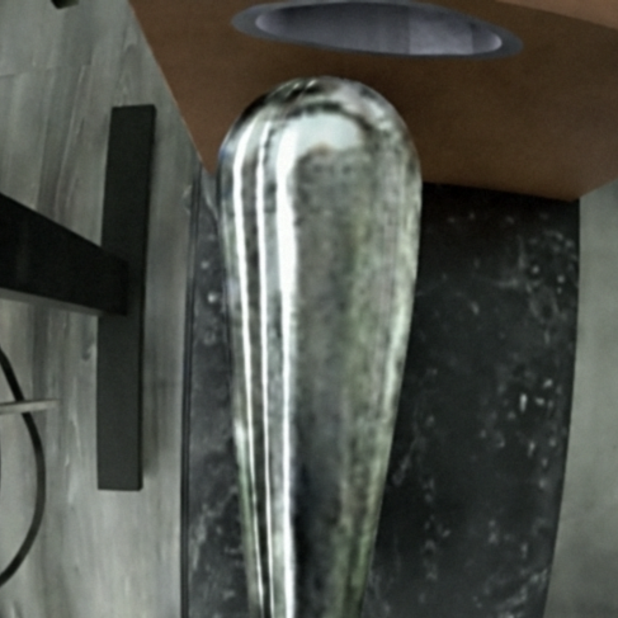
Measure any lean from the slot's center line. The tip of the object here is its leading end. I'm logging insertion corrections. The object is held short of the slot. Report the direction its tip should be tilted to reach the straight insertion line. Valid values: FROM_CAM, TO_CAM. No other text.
FROM_CAM
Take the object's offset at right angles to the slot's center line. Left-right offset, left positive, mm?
6.1 mm
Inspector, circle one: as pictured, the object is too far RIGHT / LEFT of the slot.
Left
